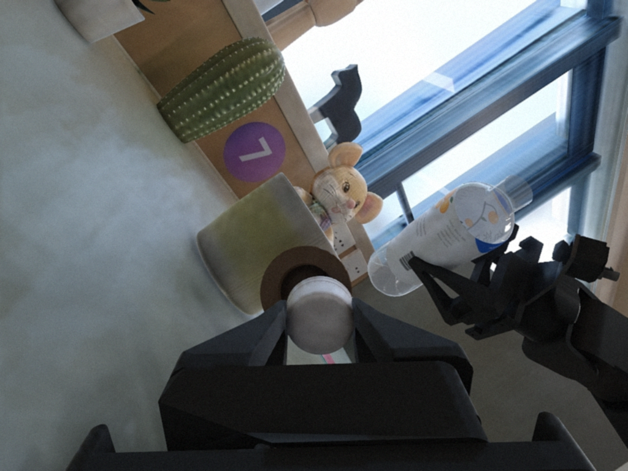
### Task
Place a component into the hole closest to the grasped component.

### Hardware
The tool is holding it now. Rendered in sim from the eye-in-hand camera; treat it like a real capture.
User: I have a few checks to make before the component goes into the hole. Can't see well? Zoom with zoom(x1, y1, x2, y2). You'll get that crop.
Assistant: zoom(240, 210, 400, 370)
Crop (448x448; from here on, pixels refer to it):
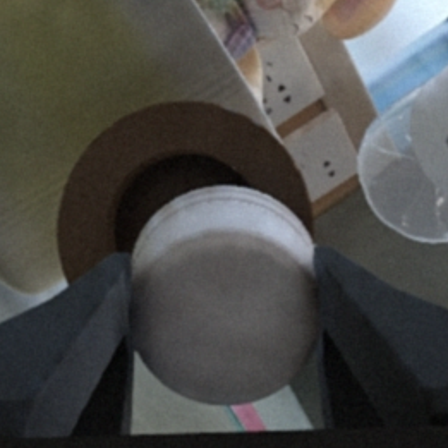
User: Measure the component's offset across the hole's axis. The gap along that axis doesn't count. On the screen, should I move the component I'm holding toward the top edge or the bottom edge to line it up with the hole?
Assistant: top
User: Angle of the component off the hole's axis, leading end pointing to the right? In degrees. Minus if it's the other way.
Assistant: -4
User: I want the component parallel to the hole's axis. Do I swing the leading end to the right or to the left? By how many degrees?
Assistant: Right, 4 degrees
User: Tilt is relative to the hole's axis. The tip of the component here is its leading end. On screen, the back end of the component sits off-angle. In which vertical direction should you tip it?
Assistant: Up
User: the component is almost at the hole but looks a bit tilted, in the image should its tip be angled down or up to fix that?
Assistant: its tip should be angled down.
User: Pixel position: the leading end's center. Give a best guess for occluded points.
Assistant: (224, 273)
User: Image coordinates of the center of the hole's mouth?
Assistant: (184, 228)
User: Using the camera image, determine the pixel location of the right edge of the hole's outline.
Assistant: (263, 228)
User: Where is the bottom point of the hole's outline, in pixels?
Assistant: (183, 309)
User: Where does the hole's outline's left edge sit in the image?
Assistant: (105, 228)
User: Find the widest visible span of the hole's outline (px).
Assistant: 160 px
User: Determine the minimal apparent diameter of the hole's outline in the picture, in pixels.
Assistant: 156 px
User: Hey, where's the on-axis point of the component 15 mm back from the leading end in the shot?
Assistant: (225, 315)
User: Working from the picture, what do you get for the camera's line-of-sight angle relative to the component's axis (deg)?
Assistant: 25 degrees
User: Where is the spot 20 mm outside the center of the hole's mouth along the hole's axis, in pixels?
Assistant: (173, 226)
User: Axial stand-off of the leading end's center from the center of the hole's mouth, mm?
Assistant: Unclear when looking along the axis: about 26 to 50 mm. A look from the side would settle it.
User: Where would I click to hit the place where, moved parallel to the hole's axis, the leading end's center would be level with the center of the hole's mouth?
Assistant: (236, 269)
